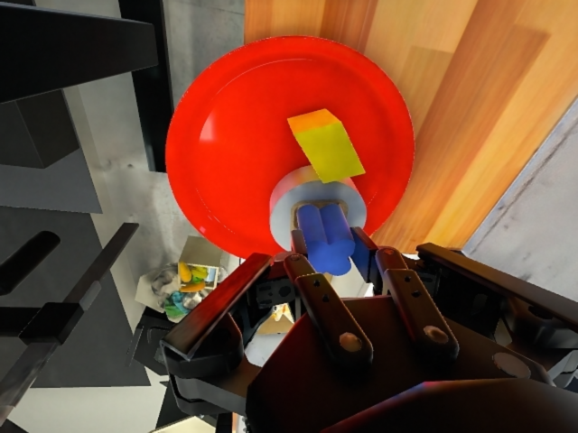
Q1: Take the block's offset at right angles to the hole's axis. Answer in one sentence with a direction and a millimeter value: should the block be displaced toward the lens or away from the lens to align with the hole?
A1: It should be displaced 3.7 mm away from the lens.
